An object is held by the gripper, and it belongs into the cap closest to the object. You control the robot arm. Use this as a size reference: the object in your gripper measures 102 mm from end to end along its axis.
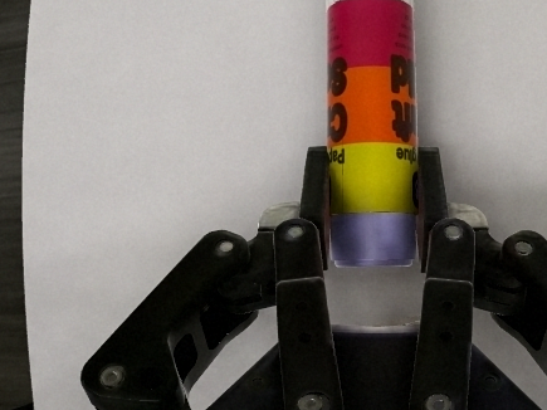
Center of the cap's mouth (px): [396, 322]
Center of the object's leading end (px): [373, 266]
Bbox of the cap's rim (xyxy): [357, 314, 436, 331]
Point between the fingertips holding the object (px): [373, 169]
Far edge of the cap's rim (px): [395, 319]
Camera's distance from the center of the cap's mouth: 22.0 cm
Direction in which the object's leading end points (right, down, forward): [0.01, 0.99, -0.12]
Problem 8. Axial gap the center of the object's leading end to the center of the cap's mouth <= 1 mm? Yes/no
No
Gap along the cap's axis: 19.8 mm
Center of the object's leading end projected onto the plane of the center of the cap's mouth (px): [386, 328]
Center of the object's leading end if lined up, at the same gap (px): [385, 264]
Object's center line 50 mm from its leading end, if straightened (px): [343, 114]
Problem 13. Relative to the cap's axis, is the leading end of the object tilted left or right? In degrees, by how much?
Left, 11 degrees
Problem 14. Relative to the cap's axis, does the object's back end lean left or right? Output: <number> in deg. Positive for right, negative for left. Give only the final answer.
11
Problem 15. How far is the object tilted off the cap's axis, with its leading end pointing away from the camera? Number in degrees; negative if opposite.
1
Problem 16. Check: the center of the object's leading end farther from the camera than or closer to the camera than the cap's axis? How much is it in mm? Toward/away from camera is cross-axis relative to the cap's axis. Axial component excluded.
Unclear from this view: somewhere between 28.0 mm closer and 4.0 mm closer. I'd look again from closer, or from another side.
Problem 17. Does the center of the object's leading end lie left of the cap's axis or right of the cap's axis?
Left
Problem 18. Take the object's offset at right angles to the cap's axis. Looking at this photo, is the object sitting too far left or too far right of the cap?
It's sitting too far left.
